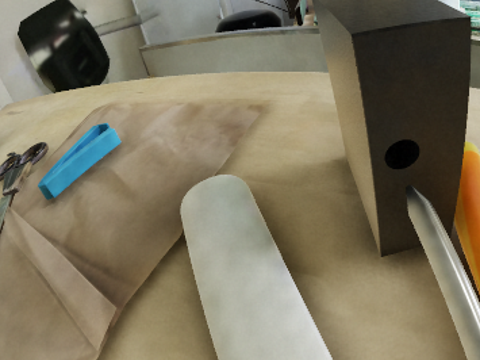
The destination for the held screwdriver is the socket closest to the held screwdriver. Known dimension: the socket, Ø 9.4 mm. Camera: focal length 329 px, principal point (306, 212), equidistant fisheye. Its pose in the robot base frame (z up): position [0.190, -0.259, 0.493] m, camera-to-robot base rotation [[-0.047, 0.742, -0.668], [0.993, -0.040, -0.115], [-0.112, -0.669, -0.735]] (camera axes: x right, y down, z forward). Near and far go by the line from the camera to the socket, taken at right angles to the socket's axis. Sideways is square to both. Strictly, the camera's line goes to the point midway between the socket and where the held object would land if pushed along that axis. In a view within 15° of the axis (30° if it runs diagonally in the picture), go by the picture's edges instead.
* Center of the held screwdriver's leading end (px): (409, 187)
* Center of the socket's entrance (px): (402, 154)
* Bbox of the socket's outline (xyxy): [384, 139, 419, 169]
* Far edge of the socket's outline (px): (408, 166)
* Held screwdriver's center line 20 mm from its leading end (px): (438, 247)
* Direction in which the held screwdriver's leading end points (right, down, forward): [-0.15, -0.72, 0.67]
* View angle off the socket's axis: 43 deg
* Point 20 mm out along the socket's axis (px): (433, 213)
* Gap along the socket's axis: 2.5 mm
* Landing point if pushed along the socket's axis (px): (406, 181)
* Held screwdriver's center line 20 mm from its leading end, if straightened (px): (437, 247)
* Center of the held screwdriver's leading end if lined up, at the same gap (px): (405, 161)

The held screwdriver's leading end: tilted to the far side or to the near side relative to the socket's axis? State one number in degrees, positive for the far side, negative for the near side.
-1

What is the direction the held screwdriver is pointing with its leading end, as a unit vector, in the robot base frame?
[-0.98, -0.20, 0.01]

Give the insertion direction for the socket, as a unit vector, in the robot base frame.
[-0.98, -0.18, 0.00]

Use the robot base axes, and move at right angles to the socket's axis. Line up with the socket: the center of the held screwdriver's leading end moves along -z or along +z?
+z

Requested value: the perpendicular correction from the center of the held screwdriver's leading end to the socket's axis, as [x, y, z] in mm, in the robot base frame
[0.3, -1.8, 9.3]

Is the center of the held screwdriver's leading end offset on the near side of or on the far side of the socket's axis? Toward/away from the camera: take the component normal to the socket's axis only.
Far side

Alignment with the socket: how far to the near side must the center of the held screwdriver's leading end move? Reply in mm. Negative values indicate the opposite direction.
9.2
